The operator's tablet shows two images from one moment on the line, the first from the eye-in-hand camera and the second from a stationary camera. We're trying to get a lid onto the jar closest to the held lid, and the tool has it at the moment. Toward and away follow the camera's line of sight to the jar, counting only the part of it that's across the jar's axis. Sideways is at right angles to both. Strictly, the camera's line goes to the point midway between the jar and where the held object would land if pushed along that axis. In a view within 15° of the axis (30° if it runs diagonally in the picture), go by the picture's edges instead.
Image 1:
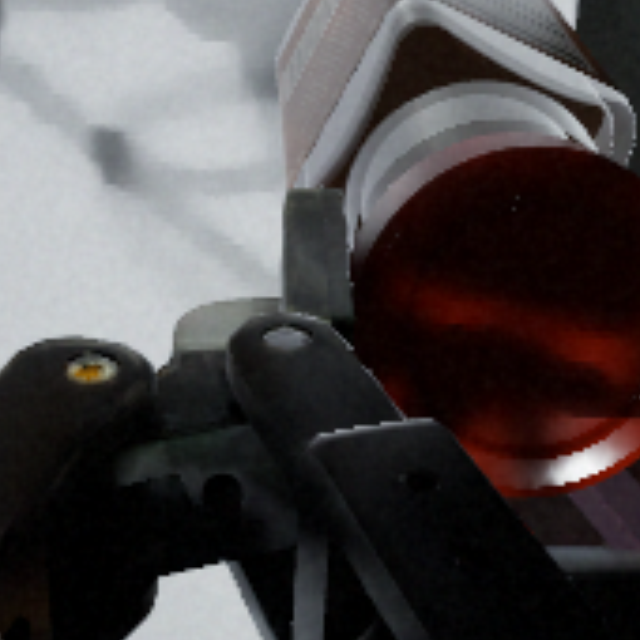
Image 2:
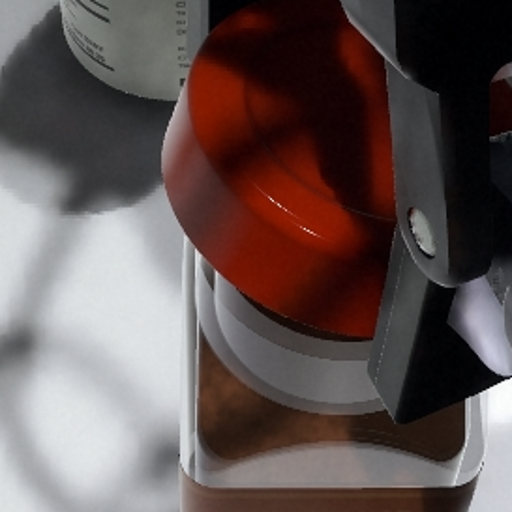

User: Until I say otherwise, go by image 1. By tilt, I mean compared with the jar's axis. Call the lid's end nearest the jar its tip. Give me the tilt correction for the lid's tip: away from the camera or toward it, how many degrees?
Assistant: Toward the camera, 14°
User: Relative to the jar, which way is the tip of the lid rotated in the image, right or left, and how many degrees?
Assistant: Left, 6 degrees
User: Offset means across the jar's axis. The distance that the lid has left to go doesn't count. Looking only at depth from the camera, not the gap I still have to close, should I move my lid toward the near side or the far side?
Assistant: Toward the near side.
